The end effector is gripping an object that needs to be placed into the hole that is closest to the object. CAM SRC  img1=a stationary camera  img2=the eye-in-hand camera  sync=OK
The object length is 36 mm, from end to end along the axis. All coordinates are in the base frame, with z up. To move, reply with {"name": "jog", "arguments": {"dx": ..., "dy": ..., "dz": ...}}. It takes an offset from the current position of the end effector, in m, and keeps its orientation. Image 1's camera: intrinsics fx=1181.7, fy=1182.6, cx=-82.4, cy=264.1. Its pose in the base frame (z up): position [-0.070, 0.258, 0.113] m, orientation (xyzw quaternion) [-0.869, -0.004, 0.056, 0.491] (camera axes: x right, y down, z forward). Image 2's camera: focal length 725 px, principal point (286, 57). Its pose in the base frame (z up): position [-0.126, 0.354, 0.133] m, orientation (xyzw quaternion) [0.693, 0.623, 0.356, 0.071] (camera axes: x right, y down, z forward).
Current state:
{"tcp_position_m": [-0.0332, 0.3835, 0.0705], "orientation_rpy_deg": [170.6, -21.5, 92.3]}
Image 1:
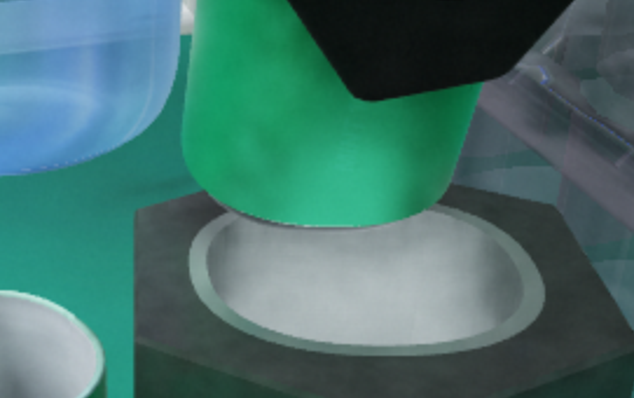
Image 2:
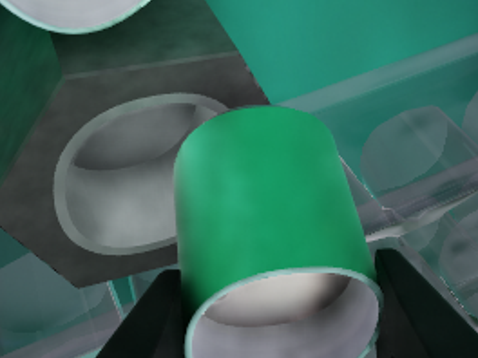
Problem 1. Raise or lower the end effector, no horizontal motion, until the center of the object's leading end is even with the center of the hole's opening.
{"name": "jog", "arguments": {"dx": 0.0000, "dy": 0.0000, "dz": -0.0029}}

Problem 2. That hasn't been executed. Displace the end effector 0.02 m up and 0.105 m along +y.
{"name": "jog", "arguments": {"dx": 0.0000, "dy": 0.1050, "dz": 0.0200}}
